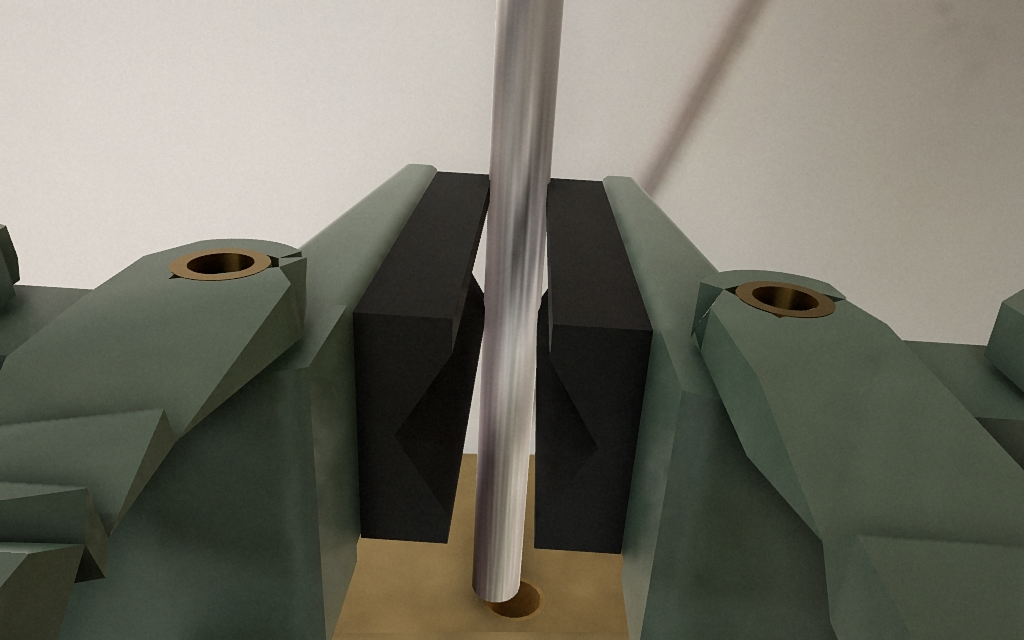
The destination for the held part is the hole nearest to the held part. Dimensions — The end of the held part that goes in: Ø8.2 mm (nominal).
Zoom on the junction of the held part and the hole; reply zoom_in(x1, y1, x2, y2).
zoom_in(370, 350, 660, 640)
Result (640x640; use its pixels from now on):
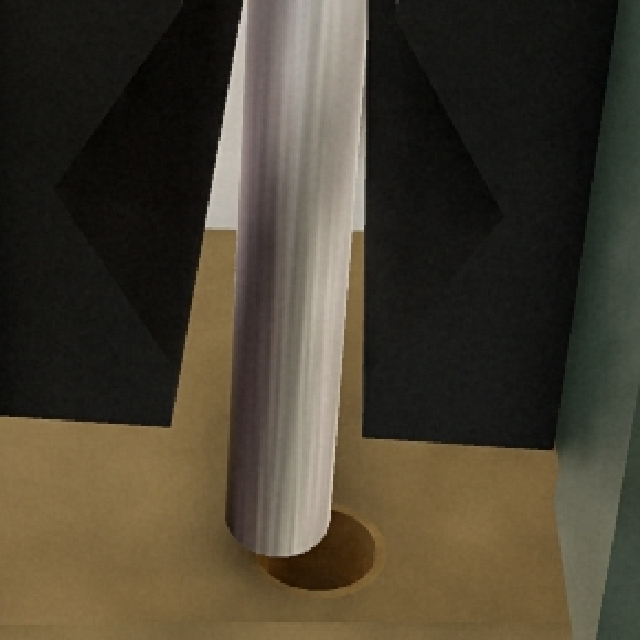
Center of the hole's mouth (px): x=315, y=547
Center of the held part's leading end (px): x=277, y=520
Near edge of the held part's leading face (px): x=274, y=560
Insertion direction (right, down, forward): [-0.05, 0.94, 0.33]
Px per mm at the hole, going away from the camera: 8.9
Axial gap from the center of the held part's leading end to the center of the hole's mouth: 0.0009 m
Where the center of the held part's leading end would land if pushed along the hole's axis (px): x=276, y=530
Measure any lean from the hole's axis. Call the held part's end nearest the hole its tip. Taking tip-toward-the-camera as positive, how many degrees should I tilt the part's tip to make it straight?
5 degrees
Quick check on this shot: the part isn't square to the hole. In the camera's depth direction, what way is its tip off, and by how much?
Away from the camera, 5°
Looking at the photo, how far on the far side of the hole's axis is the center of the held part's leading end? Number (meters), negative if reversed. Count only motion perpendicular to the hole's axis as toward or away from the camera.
0.0017
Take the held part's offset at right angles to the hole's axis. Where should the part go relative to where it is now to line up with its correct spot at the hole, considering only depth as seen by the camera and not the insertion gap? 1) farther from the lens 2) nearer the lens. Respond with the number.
2
